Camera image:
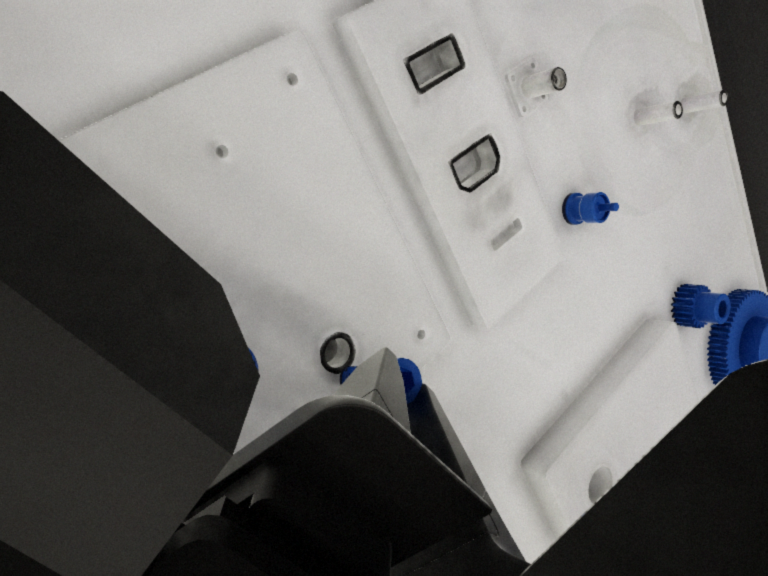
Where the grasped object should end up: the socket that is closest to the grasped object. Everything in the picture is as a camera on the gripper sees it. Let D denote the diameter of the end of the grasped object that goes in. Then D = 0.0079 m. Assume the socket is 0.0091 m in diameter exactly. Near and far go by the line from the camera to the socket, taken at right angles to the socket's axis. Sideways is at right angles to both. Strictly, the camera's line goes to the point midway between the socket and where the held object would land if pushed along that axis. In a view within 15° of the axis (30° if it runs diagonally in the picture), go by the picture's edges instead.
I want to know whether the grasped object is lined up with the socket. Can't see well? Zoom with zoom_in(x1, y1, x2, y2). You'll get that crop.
zoom_in(280, 320, 420, 460)
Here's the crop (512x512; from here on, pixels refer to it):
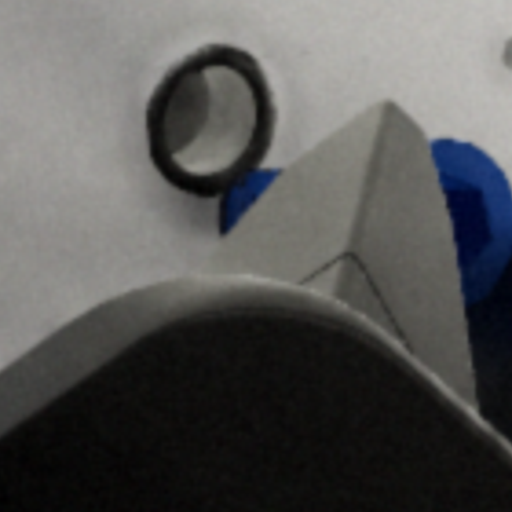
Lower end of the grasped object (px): [258, 217]
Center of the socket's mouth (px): [212, 121]
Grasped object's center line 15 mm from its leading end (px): [355, 220]
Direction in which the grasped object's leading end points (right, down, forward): [-0.55, 0.11, 0.83]
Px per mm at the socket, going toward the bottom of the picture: 12.0
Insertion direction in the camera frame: [-0.56, -0.07, 0.83]
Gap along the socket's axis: 0.0046 m
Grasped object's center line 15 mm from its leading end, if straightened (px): [357, 257]
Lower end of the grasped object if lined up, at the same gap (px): [239, 130]
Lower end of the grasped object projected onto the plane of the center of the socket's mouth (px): [230, 205]
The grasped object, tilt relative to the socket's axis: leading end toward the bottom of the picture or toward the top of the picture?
Down
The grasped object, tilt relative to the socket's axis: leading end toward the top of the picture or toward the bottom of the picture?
Down
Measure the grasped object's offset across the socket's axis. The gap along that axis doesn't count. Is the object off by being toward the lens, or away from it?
Away from the lens, 4.7 mm.
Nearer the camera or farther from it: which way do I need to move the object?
Nearer the camera.
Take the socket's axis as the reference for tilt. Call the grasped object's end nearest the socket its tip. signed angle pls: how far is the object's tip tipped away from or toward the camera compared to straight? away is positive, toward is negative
+4°
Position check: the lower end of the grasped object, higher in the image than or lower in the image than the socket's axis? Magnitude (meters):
0.0061 m lower
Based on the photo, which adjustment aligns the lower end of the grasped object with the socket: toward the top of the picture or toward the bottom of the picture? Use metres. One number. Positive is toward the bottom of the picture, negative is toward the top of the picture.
-0.0061
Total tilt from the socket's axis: 11°
